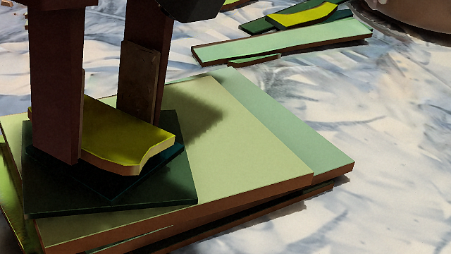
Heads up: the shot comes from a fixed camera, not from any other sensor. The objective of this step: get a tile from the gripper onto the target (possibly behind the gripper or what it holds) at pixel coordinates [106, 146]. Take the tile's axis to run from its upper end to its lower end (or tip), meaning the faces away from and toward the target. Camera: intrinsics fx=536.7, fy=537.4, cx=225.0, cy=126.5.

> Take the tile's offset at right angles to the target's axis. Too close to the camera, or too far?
Too close.

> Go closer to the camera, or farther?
Farther.

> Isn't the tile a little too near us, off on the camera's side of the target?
Yes

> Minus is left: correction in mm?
3.0 mm

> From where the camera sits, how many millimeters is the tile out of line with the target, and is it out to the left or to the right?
3.0 mm, to the left

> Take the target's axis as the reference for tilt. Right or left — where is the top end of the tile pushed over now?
It is pushed over to the right.

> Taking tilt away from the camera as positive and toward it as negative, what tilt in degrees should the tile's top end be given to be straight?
-11.9°

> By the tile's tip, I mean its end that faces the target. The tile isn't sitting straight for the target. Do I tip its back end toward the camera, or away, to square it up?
Toward
